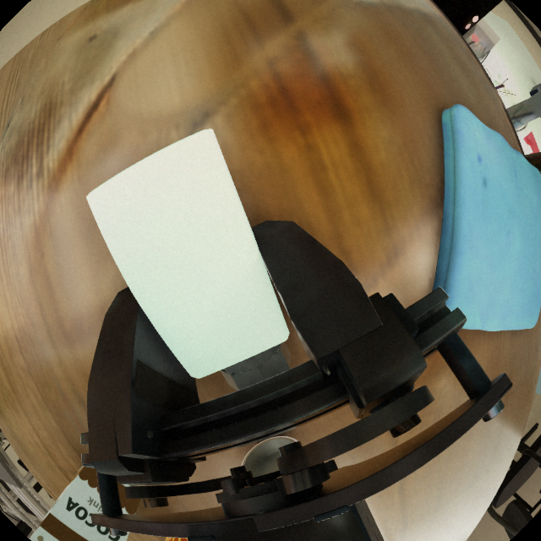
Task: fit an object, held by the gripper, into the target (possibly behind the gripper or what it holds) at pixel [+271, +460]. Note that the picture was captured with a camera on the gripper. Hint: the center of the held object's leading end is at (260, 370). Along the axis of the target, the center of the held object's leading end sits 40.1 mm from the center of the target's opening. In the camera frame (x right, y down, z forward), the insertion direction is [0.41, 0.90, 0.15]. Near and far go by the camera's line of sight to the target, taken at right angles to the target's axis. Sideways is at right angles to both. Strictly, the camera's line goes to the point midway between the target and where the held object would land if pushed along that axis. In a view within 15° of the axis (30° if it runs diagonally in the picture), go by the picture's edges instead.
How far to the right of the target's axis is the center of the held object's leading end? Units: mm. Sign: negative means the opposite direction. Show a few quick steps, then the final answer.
Leading end at (260, 370), target at (271, 460)
Gap along the axis ≈ 40.1 mm
Pushed straight in, it lands at (303, 443)
Its miss has a component of 36.7 px to the right
Scale that way ≈ 2.5 px/mm
Offset = 36.7 / 2.5 = 14.7 mm
So: 14.7
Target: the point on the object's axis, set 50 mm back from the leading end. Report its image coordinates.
(187, 225)
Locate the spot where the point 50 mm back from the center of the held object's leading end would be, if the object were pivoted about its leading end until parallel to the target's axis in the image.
(188, 225)
